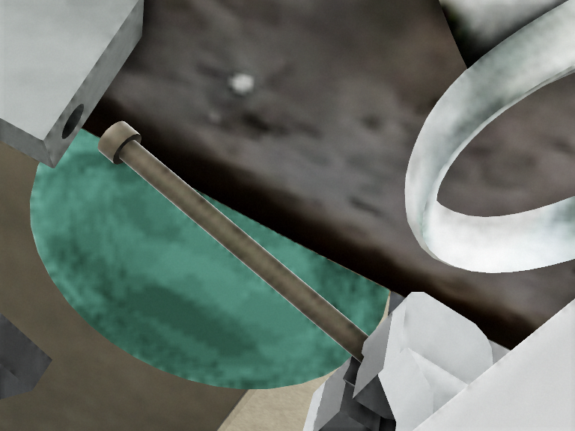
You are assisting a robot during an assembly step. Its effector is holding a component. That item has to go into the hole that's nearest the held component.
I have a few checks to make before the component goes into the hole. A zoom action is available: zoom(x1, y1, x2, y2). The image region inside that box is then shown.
zoom(0, 0, 300, 300)
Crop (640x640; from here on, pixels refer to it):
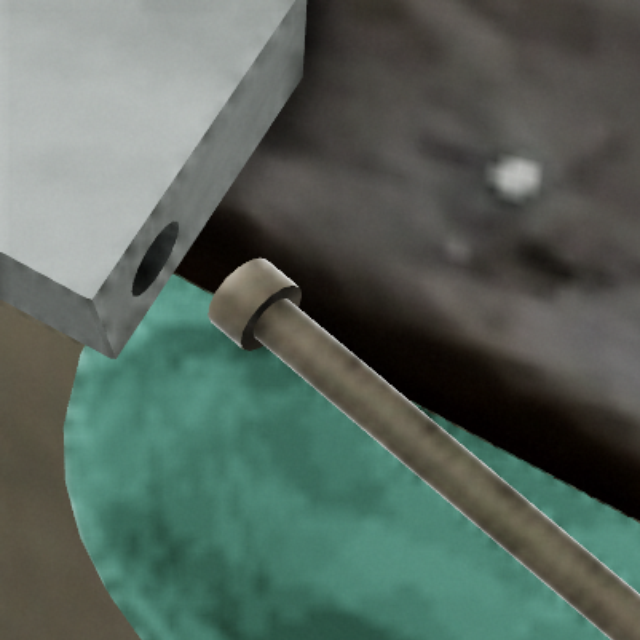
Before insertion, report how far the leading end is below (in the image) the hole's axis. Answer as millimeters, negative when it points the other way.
-1
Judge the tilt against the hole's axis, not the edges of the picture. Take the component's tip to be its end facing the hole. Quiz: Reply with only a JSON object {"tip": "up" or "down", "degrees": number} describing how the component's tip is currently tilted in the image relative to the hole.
{"tip": "up", "degrees": 11}
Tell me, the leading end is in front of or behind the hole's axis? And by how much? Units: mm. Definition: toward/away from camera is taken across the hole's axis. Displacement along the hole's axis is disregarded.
in front, 9 mm
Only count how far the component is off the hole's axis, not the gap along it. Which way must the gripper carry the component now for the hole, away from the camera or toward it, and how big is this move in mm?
Away from the camera, 9 mm.
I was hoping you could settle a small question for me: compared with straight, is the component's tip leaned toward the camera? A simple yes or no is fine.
No
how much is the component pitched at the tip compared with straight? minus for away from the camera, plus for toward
-14°
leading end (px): (239, 291)
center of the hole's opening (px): (155, 259)
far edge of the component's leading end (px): (253, 301)
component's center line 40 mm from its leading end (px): (558, 560)
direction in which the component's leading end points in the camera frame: [-0.77, -0.63, 0.12]
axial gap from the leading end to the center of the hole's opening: 10 mm
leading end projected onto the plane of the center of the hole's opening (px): (140, 236)
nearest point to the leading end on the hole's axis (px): (247, 309)
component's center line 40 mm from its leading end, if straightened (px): (603, 492)
